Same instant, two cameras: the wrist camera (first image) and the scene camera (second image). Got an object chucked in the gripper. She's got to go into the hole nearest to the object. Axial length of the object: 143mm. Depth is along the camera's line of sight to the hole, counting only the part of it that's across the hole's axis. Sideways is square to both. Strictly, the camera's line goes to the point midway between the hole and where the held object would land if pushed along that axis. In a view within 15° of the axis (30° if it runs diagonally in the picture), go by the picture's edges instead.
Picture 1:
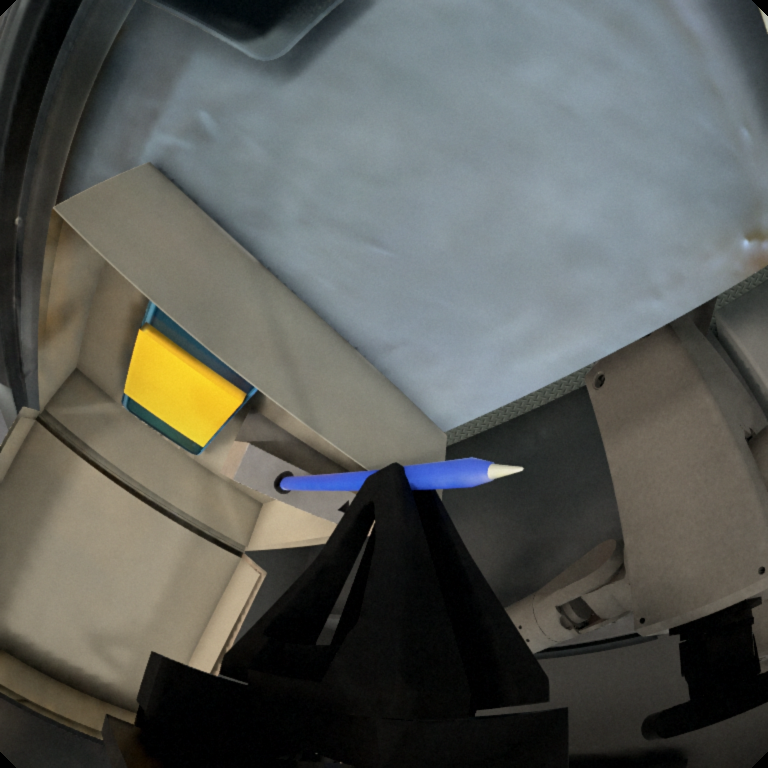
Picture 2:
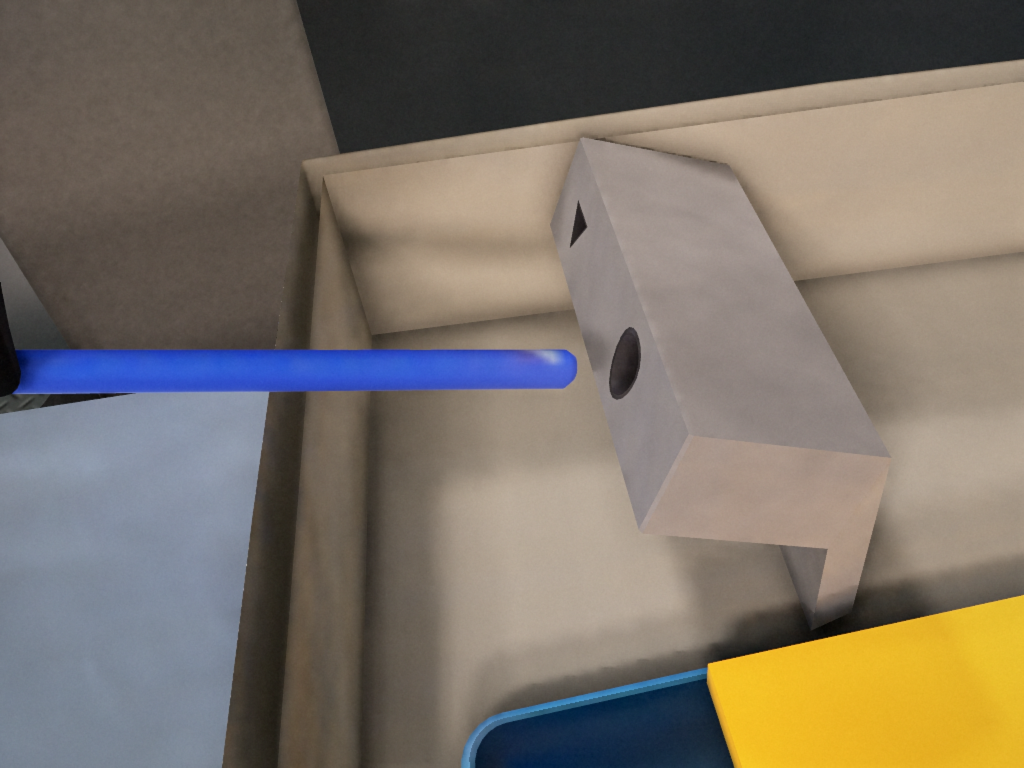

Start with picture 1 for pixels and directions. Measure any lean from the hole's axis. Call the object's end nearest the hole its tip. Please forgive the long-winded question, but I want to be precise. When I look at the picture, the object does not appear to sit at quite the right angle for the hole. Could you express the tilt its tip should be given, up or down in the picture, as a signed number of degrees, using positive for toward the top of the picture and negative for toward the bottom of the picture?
+8°

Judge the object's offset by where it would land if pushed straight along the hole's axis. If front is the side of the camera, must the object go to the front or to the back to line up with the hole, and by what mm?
To the back, 4 mm.

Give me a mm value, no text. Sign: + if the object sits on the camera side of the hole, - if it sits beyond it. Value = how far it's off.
4

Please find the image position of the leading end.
(284, 483)

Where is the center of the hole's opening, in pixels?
(284, 482)

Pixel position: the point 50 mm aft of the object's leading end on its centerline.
(328, 482)

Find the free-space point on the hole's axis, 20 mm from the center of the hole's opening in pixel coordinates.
(298, 486)

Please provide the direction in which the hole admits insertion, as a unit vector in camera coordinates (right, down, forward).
[-0.60, 0.11, 0.79]

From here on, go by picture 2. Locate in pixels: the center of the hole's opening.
(624, 366)

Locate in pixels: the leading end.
(575, 369)

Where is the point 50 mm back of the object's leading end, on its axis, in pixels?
(275, 371)

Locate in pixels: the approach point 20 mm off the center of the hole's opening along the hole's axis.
(516, 352)

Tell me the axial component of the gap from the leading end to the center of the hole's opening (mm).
10 mm

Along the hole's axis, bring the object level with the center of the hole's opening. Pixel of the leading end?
(631, 376)

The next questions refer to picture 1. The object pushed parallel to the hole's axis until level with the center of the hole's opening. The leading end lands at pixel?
(278, 481)

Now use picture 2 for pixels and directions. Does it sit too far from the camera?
No.
